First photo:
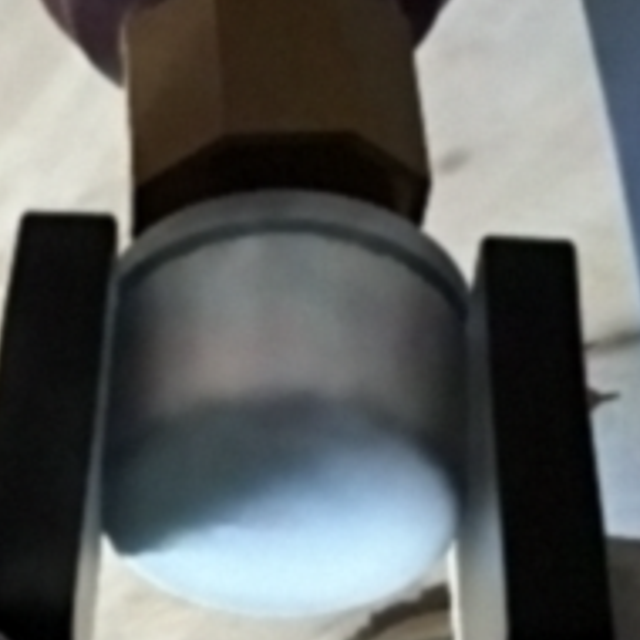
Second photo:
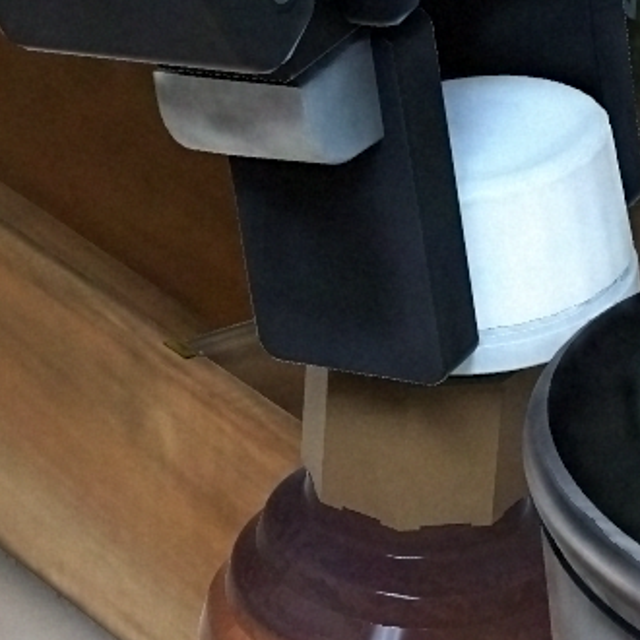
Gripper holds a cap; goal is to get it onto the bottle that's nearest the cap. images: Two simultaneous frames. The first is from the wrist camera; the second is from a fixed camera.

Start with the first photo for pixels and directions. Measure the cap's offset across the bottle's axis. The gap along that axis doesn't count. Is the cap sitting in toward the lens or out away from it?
out
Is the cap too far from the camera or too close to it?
Too far from the camera, by 6.7 mm.
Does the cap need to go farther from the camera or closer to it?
Closer to the camera, by 6.7 mm.
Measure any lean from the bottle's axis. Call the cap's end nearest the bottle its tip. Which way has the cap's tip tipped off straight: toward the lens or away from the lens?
Away from the lens, by 10°.
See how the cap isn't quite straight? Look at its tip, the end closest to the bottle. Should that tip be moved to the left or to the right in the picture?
Left
